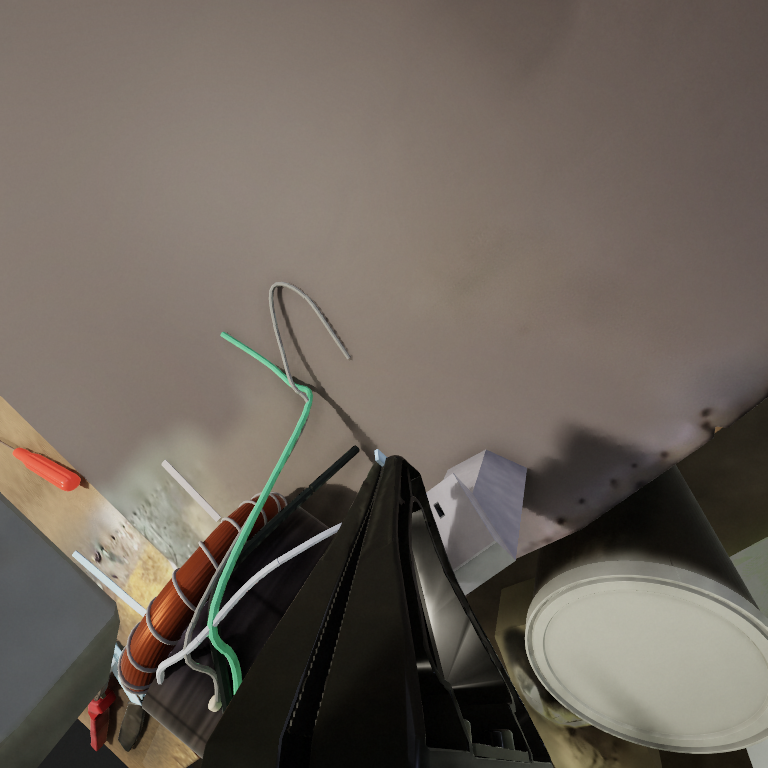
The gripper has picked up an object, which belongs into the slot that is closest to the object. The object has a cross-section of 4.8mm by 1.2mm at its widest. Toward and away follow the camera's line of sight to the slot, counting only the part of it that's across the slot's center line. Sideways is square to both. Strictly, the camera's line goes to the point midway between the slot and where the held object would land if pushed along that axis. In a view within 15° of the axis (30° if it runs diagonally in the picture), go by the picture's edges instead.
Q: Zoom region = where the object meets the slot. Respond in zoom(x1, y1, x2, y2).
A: zoom(380, 460, 480, 560)
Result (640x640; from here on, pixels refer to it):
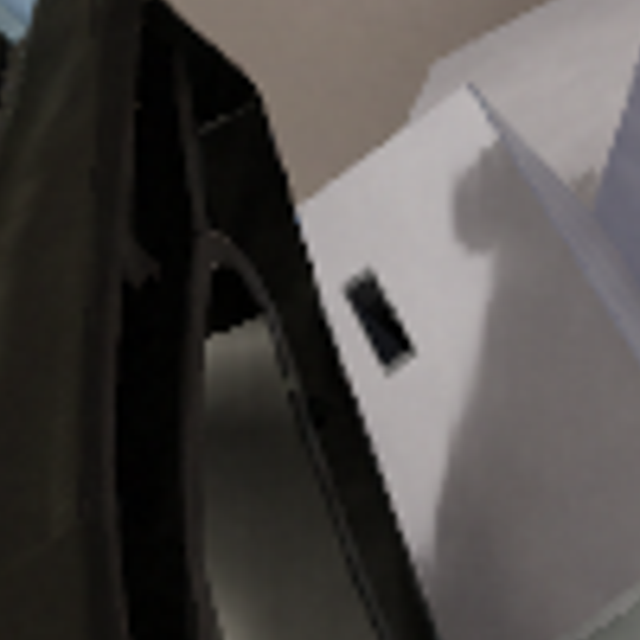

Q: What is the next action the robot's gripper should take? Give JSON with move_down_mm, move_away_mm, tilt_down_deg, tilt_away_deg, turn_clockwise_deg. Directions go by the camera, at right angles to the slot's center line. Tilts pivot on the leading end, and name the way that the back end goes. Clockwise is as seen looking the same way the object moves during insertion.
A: {"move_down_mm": -0.4, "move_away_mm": 0.3, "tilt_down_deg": 0, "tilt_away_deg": 0, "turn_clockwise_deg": -12}

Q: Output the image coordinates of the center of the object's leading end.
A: (299, 257)

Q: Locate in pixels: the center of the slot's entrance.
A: (378, 320)

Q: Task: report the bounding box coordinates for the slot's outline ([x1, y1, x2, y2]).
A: [346, 274, 411, 367]

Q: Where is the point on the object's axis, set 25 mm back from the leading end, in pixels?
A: (51, 30)

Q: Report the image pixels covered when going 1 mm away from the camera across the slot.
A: 15.0

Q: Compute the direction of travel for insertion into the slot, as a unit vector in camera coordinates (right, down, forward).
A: [0.54, 0.60, 0.58]

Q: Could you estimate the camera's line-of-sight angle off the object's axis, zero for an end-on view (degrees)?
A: 39°

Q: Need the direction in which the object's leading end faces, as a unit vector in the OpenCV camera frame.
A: [0.54, 0.60, 0.59]

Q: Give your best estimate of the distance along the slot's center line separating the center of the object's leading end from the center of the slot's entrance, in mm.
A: 9.0 mm

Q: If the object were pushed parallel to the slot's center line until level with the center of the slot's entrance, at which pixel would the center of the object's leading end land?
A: (377, 328)

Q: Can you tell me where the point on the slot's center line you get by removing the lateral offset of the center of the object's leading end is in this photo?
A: (300, 249)
